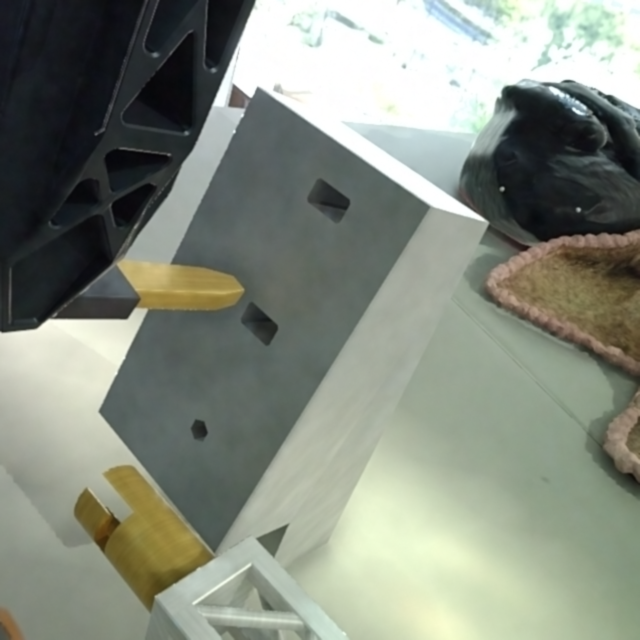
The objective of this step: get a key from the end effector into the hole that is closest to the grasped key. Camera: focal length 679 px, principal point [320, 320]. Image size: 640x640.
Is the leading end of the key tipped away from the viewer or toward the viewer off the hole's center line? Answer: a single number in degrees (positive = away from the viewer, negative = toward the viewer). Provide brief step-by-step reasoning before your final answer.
If it were straight, the key would be seen about 41° from end-on
It's seen about 40° from end-on
Its tail end leans 41 - 40 = 1° toward the viewer, so its leading end points away from the viewer
Final answer: 1

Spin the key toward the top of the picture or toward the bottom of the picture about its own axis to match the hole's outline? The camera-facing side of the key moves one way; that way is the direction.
up

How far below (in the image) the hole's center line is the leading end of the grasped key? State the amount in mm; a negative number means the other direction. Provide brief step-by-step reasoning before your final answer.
Leading end at [234, 290], hole at [259, 323]
Gap along the axis ≈ 6.3 mm
Pushed straight in, it lands at [251, 290]
Its miss has a component of 32.9 px toward the top of the picture
Scale that way ≈ 4.17 px/mm
Offset = 32.9 / 4.17 = 7.9 mm
Final answer: -7.9

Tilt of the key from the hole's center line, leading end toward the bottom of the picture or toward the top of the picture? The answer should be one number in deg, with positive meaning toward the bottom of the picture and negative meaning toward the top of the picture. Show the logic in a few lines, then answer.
Leading end at [234, 290]
30 mm back along its center line: [135, 284]
If it were straight, that would be at [133, 287]
The difference has a component of 3.3 px toward the top of the picture
At about 5.1 px/mm, that's 3.3 / 5.1 = 0.6 mm
Its tail end leans asin(0.6 / 30) = 1° that way, so its leading end points toward the bottom of the picture
Final answer: 1

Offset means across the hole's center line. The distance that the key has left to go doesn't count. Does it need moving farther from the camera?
No.

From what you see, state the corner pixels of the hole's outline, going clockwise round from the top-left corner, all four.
[250, 300], [279, 326], [267, 347], [239, 320]

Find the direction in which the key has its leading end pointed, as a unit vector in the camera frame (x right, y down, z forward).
[0.54, 0.00, 0.84]

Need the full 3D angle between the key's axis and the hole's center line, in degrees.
2
